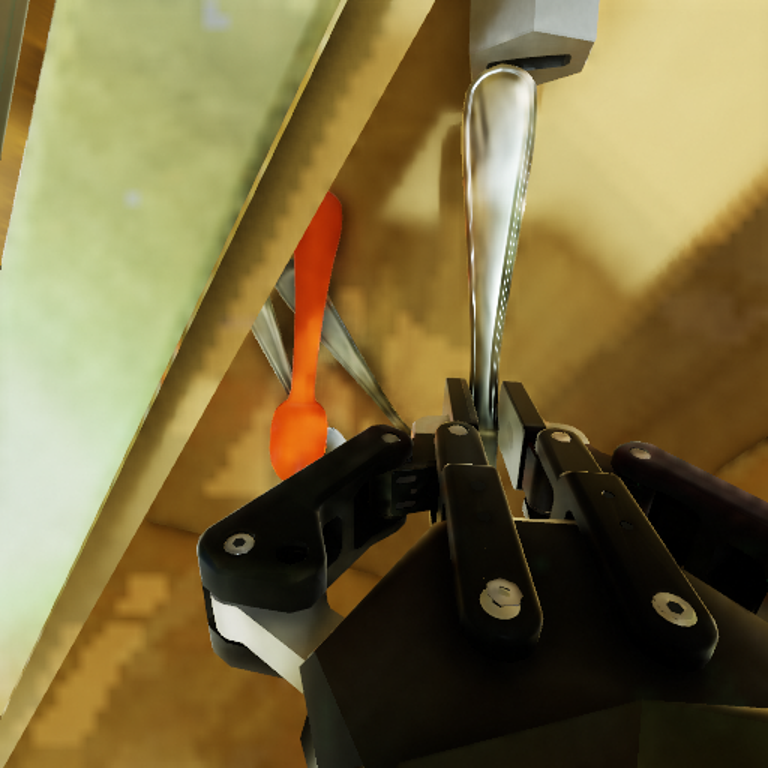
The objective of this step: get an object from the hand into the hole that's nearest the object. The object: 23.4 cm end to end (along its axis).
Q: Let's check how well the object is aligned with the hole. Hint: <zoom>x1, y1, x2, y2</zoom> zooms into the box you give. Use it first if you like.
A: <zoom>260, 0, 650, 390</zoom>
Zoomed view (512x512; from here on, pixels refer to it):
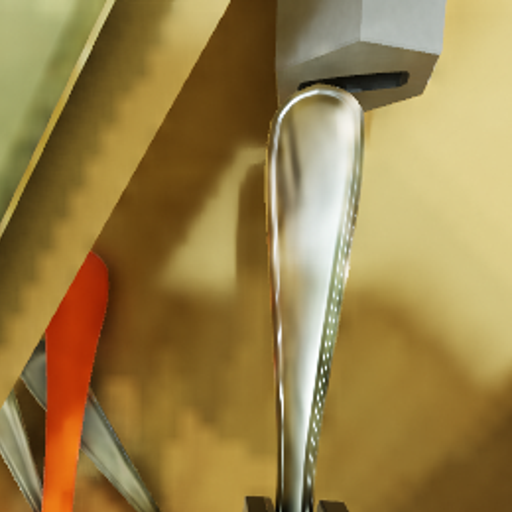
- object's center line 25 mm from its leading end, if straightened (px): (313,204)
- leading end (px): (318,89)
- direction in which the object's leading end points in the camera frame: [0.01, -0.98, -0.22]
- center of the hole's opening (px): (352,84)
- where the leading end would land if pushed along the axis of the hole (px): (319,73)
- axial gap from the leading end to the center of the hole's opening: 3 mm
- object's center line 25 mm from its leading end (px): (311,204)
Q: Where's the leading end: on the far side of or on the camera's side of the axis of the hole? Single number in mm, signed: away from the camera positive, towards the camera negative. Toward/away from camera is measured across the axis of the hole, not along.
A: -7
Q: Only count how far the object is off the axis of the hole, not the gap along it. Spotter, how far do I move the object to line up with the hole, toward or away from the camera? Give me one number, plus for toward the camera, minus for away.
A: -7 mm
